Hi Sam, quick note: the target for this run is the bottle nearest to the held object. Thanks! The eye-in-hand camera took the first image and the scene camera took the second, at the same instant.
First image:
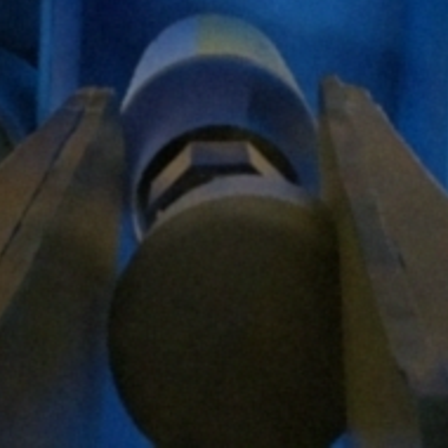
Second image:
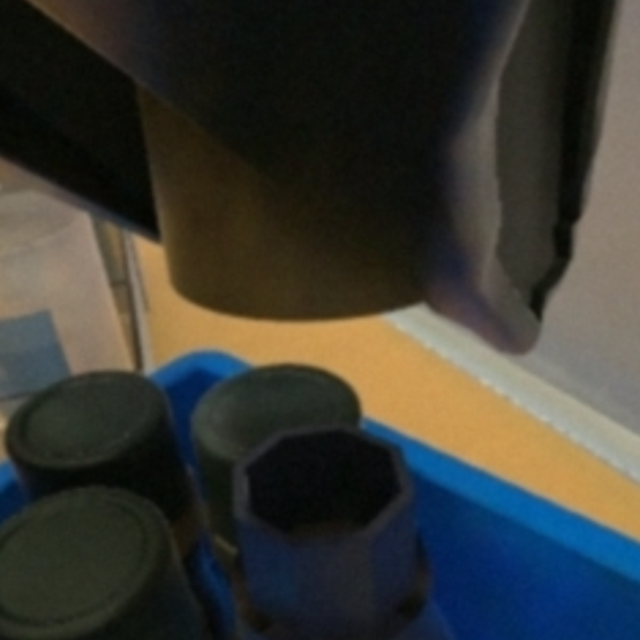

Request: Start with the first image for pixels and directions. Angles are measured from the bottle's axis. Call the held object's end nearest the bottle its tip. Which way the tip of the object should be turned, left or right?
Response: It should be turned to the left.

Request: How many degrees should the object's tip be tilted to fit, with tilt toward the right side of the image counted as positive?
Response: -3.5°

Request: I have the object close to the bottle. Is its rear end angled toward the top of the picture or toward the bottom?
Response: Top

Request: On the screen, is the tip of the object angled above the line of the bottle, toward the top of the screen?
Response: No

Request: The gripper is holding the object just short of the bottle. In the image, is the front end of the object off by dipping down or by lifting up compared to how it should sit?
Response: down

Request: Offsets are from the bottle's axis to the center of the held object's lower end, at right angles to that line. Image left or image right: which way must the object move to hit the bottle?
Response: Image left

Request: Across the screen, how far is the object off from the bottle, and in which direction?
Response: 2.6 mm to the right
